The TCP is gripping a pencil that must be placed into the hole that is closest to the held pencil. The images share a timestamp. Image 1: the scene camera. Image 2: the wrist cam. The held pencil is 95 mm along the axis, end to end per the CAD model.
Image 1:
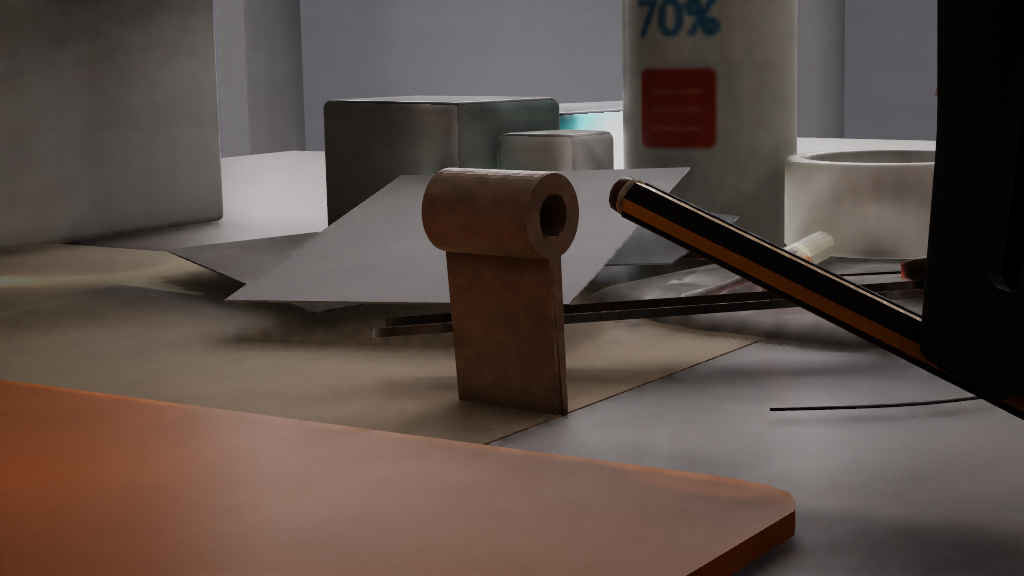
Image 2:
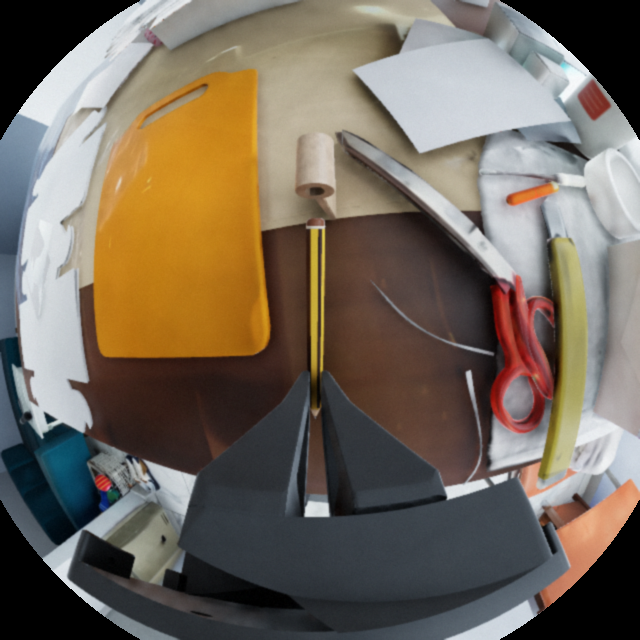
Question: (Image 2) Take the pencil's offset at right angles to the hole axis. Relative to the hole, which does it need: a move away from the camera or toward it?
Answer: away
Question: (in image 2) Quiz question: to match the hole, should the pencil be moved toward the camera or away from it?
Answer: Away from it
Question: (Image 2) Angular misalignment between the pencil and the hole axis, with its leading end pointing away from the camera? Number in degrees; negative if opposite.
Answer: -19
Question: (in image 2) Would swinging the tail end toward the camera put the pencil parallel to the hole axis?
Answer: Yes
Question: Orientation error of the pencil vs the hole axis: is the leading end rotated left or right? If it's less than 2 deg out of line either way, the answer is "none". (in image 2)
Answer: none
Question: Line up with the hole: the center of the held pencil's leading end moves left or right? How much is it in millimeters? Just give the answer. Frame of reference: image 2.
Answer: Left, 0.3 mm
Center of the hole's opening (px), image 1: (553, 216)
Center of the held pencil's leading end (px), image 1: (617, 191)
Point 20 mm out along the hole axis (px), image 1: (646, 221)
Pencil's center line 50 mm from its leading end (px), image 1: (855, 308)
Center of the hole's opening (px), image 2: (314, 191)
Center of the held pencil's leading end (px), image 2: (315, 217)
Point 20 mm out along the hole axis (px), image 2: (314, 239)
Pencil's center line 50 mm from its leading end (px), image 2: (315, 342)
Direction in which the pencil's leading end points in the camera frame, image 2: [0.01, -0.92, -0.39]
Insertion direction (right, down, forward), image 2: [0.00, -1.00, -0.06]
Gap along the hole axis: 13.2 mm
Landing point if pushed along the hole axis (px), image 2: (315, 186)
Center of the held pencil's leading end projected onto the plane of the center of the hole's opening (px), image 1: (556, 188)
